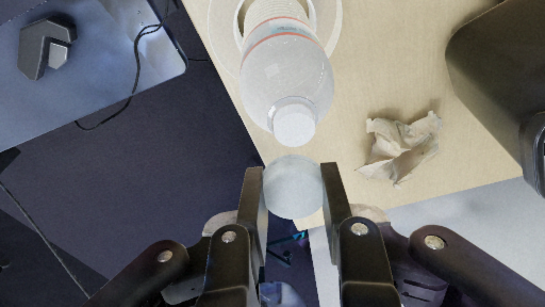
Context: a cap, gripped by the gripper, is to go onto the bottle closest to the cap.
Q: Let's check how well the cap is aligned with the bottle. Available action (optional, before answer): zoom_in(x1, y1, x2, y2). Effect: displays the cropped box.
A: zoom_in(190, 90, 350, 250)
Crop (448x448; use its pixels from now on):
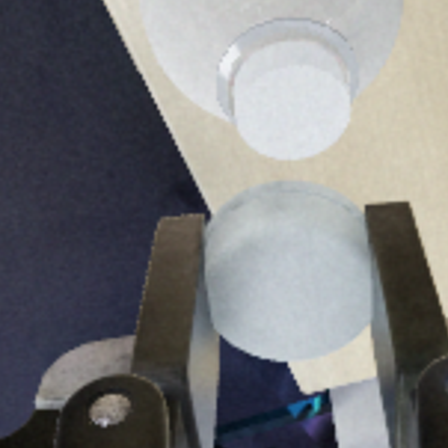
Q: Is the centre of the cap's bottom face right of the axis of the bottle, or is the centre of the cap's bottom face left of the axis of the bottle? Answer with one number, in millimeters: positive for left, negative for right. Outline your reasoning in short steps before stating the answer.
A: Leading end at (288, 253), bottle at (293, 115)
Gap along the axis ≈ 34.2 mm
Pushed straight on, it lands at (270, 127)
Its miss has a component of 24.6 px left
Scale that way ≈ 5.18 px/mm
Offset = 24.6 / 5.18 = 4.7 mm
So: 4.7
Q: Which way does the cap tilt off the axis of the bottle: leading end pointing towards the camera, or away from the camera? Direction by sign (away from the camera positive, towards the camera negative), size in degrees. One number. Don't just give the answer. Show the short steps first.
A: If it were straight, the cap would be seen about 46° from end-on
It's seen about 36° from end-on
Its rear end leans 46 - 36 = 10° towards the camera, so its leading end points away from the camera
So: 10
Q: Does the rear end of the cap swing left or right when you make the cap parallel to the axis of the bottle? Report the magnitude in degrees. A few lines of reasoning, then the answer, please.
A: Leading end at (288, 253)
10 mm back along its center line: (290, 292)
If it were straight, that would be at (295, 300)
The difference has a component of 3.8 px left
At about 6.59 px/mm, that's 3.8 / 6.59 = 0.6 mm
Its rear end leans asin(0.6 / 10) = 3° that way, so its leading end points right
So: 3° right
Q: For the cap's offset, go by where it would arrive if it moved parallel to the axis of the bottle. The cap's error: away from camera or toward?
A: Away from the camera.
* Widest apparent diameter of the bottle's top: 115 px
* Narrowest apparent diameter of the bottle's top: 93 px
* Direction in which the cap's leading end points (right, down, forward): [0.04, -0.51, 0.86]
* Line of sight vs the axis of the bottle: 36°
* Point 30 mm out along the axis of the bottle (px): (312, 221)
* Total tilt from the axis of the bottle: 10°
